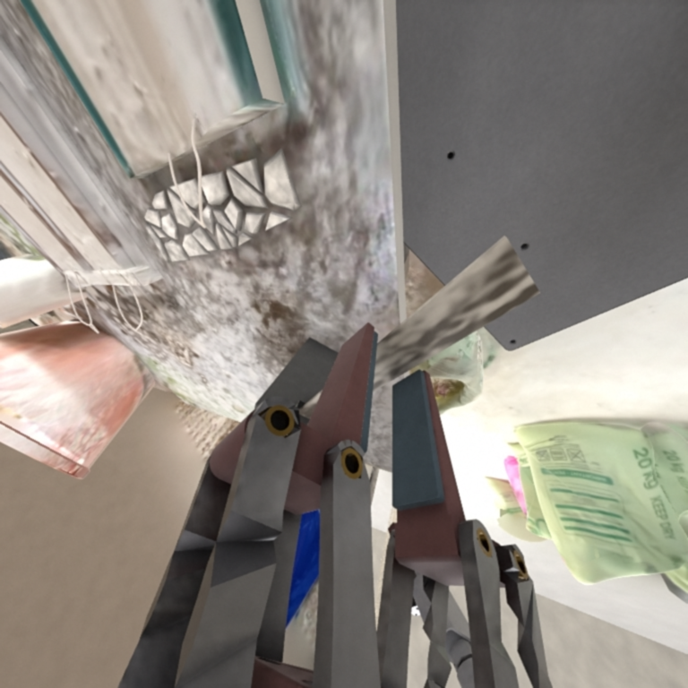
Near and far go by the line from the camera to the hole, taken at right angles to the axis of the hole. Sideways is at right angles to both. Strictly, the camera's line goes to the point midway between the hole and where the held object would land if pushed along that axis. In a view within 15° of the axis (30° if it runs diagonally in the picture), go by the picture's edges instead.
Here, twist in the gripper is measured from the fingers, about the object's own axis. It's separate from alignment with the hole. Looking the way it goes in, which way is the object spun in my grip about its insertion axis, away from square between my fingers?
Counterclockwise
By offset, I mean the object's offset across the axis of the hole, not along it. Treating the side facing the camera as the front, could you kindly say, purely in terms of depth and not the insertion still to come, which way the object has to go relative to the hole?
Toward the back
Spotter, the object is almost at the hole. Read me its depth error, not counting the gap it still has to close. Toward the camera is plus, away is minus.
+7 mm
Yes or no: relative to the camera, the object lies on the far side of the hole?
No
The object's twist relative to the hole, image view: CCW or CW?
CCW
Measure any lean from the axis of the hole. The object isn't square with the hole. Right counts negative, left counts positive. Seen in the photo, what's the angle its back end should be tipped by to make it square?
18°
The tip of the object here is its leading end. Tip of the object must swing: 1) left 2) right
2
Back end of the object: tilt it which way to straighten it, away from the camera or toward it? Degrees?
Toward the camera, 11°
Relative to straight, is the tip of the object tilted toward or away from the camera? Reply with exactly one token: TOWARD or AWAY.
TOWARD
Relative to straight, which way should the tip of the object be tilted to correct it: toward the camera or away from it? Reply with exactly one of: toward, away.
away
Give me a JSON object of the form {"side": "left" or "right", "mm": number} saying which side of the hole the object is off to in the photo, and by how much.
{"side": "left", "mm": 3}
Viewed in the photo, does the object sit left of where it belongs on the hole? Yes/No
Yes
